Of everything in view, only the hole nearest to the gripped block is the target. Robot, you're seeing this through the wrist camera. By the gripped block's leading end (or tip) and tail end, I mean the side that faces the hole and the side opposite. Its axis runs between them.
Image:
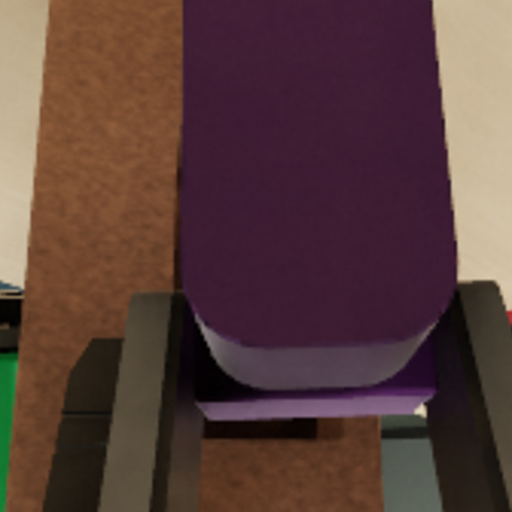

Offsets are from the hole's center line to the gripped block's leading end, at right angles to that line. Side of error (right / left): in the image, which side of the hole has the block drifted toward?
Right

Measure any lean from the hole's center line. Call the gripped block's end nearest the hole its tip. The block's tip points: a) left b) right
b
